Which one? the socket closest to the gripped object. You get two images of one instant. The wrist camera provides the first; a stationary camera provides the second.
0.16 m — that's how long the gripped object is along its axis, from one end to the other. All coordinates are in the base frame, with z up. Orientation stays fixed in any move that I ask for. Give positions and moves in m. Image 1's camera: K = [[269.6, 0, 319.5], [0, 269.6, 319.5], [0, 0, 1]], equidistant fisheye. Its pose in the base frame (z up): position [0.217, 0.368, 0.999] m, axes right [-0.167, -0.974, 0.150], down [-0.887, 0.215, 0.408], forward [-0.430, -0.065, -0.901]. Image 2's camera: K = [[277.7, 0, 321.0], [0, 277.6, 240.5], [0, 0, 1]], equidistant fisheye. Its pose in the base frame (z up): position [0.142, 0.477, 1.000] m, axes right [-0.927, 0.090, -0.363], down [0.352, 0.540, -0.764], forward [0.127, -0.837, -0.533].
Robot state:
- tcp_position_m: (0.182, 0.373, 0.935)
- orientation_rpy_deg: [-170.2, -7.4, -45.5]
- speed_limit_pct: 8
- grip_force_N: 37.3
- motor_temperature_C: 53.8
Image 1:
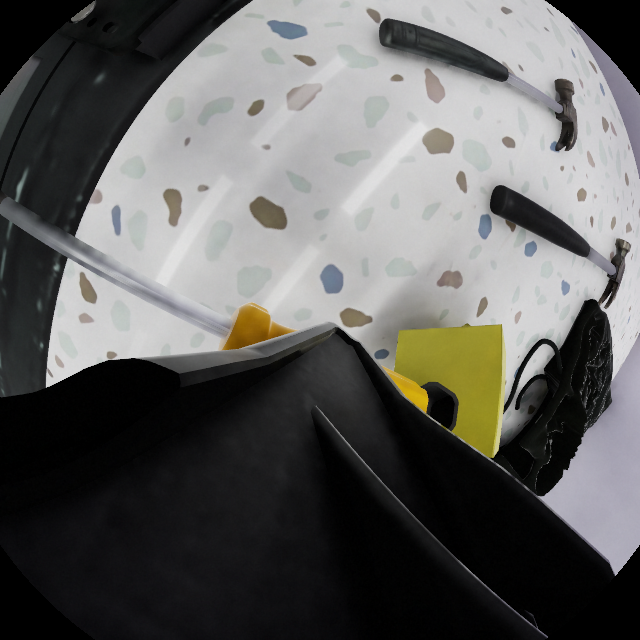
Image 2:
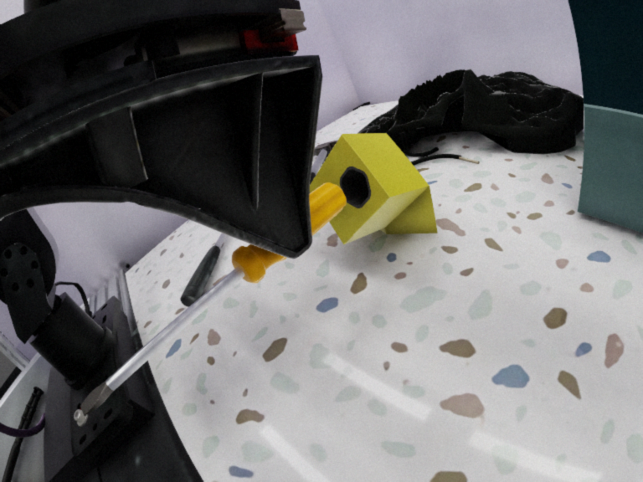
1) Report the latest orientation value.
[-170.2, -7.4, -45.5]

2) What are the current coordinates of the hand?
(0.182, 0.373, 0.935)

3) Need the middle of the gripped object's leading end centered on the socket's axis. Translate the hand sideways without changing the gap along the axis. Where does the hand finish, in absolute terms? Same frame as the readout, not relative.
(0.182, 0.372, 0.937)

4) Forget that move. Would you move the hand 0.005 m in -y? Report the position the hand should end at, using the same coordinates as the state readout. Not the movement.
(0.182, 0.368, 0.935)
